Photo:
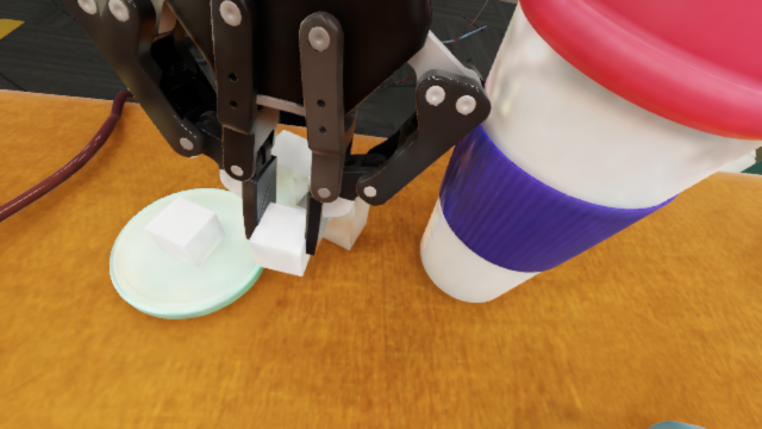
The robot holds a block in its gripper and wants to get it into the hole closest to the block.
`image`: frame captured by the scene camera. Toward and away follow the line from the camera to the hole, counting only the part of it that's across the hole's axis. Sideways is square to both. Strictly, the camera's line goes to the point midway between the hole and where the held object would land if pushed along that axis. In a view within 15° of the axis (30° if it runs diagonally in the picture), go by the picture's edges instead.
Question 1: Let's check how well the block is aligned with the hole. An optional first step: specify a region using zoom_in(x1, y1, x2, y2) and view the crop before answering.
zoom_in(220, 120, 380, 280)
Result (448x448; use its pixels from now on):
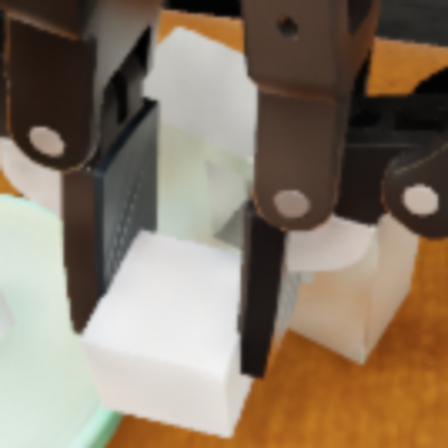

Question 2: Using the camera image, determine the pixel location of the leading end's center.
[208, 282]

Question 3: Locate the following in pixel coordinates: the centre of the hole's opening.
[261, 224]

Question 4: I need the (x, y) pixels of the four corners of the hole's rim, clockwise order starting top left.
[205, 159], [315, 210], [312, 284], [212, 237]

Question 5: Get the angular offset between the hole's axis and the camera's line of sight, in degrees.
58°

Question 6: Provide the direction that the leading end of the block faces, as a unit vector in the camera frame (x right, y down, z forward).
[0.18, -0.77, 0.61]

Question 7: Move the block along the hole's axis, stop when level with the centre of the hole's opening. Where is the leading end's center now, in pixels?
[269, 208]

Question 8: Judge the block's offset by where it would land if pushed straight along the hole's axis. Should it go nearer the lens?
No

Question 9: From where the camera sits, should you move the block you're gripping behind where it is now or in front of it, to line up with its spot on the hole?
Behind

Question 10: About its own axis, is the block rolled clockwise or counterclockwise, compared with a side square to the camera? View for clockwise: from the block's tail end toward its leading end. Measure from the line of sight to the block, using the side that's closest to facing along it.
counterclockwise

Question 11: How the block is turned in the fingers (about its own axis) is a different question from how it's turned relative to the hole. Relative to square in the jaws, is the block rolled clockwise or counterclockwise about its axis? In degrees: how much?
counterclockwise, 2°
